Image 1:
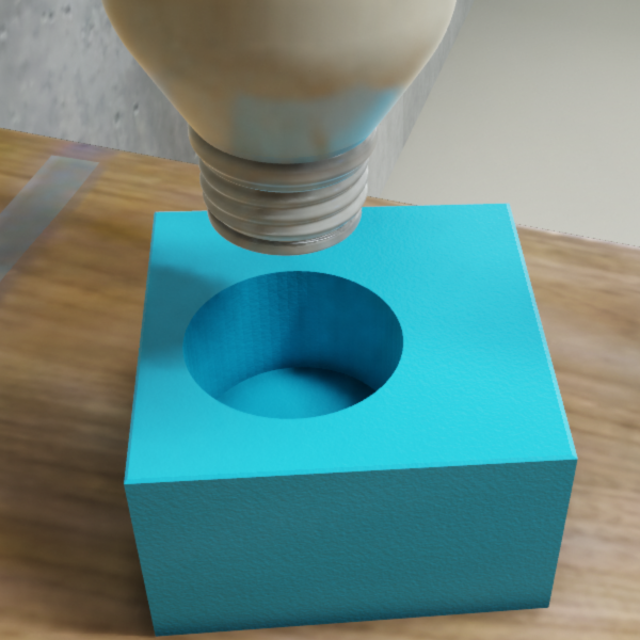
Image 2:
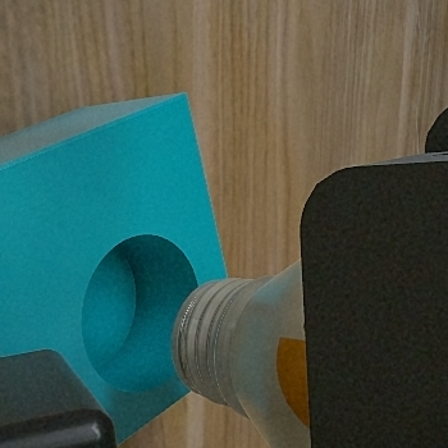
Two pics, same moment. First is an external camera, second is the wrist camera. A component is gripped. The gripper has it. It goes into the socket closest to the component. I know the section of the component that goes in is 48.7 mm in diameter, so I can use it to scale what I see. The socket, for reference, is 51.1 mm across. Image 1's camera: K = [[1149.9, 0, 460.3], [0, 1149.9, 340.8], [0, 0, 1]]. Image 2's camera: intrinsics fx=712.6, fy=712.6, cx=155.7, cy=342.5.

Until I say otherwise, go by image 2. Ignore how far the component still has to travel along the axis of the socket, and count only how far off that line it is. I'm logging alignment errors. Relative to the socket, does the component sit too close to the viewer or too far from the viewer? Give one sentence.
It sits too close to the viewer.
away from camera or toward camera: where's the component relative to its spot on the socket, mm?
toward camera, 3.5 mm
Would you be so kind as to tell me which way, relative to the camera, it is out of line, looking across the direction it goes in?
Toward the camera
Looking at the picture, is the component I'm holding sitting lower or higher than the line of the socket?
lower
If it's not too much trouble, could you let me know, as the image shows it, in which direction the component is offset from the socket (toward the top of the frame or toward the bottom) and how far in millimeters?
Toward the bottom of the frame, 3.2 mm
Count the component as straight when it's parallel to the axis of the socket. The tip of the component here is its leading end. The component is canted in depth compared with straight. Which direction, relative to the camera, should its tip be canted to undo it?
Toward the camera
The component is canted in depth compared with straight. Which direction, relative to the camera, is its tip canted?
Away from the camera
